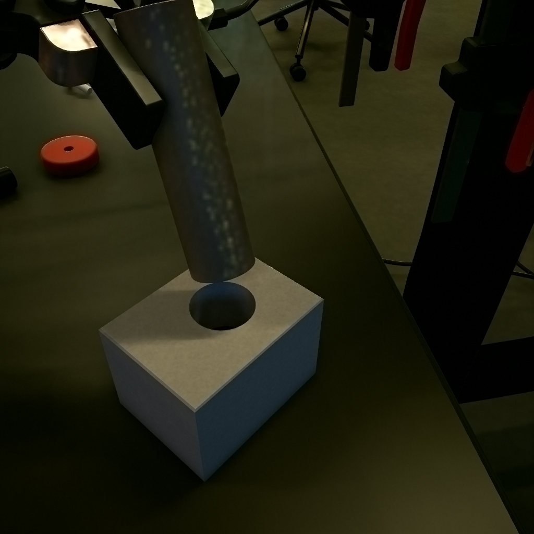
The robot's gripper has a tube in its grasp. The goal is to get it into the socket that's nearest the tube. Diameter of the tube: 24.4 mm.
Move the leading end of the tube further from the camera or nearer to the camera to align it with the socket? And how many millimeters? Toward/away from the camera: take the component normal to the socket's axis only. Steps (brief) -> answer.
Bottom at [223, 267], socket at [222, 305]
Gap along the axis ≈ 18.5 mm
Pushed straight in, it lands at [225, 302]
Its miss has a component of 2.8 px further from the camera
Scale that way ≈ 1.86 px/mm
Offset = 2.8 / 1.86 = 1.5 mm
=> nearer, 1.5 mm

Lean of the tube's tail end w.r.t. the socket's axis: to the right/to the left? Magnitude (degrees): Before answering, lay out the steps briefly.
Bottom at [223, 267]
50 mm back along its center line: [187, 133]
If it were straight, that would be at [216, 147]
The difference has a component of 29.2 px to the left
At about 3.15 px/mm, that's 29.2 / 3.15 = 9.3 mm
Its tail end leans asin(9.3 / 50) = 11° that way, so its bottom points to the right
=> left, 11°

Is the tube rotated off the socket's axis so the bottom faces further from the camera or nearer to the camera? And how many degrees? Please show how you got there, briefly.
If it were straight, the tube would be seen about 47° from end-on
It's seen about 66° from end-on
Its tail end leans 66 - 47 = 19° further from the camera, so its bottom points nearer to the camera
=> nearer, 19°

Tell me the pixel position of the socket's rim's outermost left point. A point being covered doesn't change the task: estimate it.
[189, 307]

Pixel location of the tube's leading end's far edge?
[224, 254]

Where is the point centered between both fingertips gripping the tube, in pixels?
[188, 115]

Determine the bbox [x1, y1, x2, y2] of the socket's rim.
[189, 281, 255, 330]

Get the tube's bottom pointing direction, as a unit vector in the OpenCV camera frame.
[0.21, 0.88, 0.42]

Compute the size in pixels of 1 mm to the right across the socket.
2.6

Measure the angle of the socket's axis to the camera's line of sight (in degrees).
43°

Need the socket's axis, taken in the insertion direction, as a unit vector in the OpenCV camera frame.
[-0.01, 0.73, 0.68]

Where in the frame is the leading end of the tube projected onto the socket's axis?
[220, 270]
